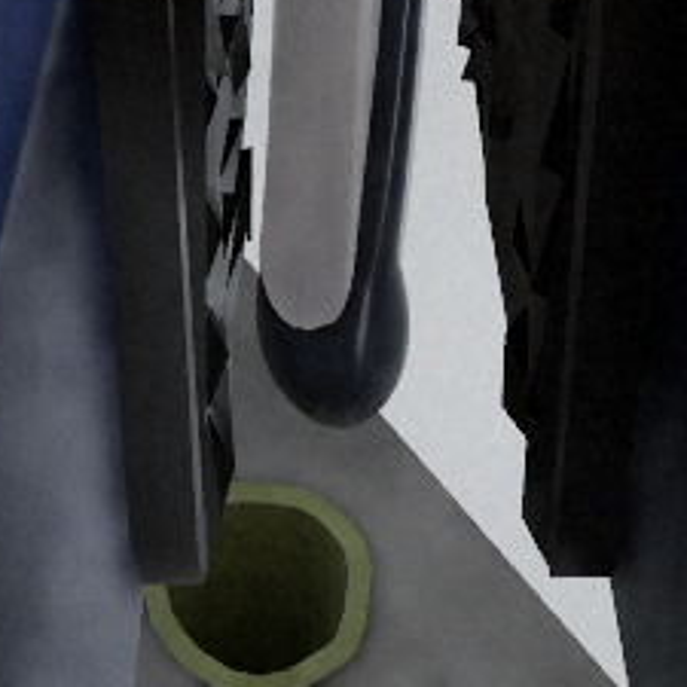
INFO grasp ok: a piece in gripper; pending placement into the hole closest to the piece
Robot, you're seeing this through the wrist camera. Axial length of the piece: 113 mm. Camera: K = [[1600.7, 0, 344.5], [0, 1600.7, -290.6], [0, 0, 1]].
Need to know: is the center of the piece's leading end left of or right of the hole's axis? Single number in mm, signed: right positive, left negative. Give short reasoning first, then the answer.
Leading end at (331, 381), hole at (257, 581)
Gap along the axis ≈ 9.7 mm
Pushed straight in, it lands at (329, 480)
Its miss has a component of 72.2 px right
Scale that way ≈ 14.62 px/mm
Offset = 72.2 / 14.62 = 4.9 mm
Final answer: 4.9

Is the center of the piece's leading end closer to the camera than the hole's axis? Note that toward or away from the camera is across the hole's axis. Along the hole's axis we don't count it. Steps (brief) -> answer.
Leading end at (331, 381), hole at (257, 581)
Gap along the axis ≈ 9.7 mm
Pushed straight in, it lands at (329, 480)
Its miss has a component of 99.5 px farther from the camera
Scale that way ≈ 13.0 px/mm
Offset = 99.5 / 13.0 = 7.7 mm
Final answer: no

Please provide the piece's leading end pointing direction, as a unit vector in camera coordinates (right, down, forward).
[-0.02, 0.90, 0.44]

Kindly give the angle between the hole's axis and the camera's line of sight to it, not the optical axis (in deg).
36°

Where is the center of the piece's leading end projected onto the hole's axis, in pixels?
(255, 479)

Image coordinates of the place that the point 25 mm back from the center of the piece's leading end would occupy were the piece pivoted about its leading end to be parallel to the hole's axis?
(335, 86)

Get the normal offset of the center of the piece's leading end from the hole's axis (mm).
9.1 mm
